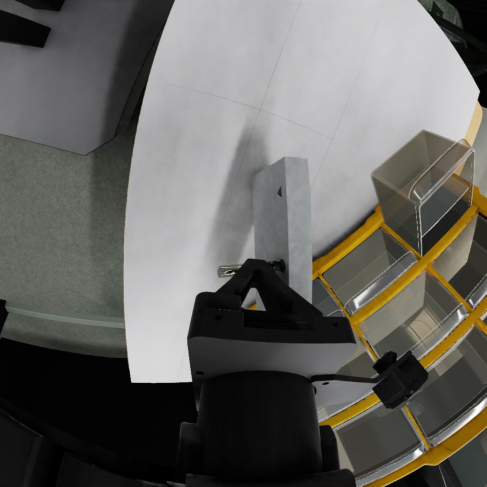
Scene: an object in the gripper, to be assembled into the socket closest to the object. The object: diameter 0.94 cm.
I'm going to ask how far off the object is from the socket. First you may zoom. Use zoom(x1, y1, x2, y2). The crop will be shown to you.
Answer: zoom(230, 220, 330, 320)
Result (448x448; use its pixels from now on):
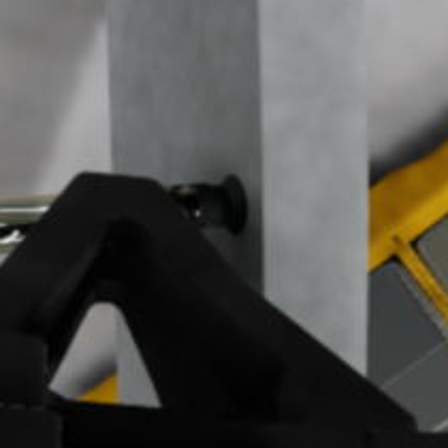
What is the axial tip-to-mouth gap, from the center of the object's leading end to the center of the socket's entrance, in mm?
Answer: 1
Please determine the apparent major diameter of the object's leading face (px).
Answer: 44
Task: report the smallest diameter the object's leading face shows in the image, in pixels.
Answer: 18
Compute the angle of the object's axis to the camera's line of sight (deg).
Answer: 66
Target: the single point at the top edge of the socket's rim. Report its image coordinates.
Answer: (230, 173)
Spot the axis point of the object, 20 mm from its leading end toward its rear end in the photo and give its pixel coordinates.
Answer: (119, 215)
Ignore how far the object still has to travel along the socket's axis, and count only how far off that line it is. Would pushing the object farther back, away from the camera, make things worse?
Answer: Yes
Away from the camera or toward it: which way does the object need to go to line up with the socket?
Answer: toward
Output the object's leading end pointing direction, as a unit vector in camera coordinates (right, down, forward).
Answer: [0.96, -0.06, 0.27]
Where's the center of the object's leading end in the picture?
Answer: (224, 205)
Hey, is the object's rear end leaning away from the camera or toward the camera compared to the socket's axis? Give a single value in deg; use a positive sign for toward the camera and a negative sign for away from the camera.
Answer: -1
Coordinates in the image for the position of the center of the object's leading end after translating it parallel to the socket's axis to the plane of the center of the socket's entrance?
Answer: (227, 205)
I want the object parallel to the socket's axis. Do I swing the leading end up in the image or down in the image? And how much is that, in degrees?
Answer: 0 degrees
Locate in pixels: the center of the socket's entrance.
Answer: (233, 204)
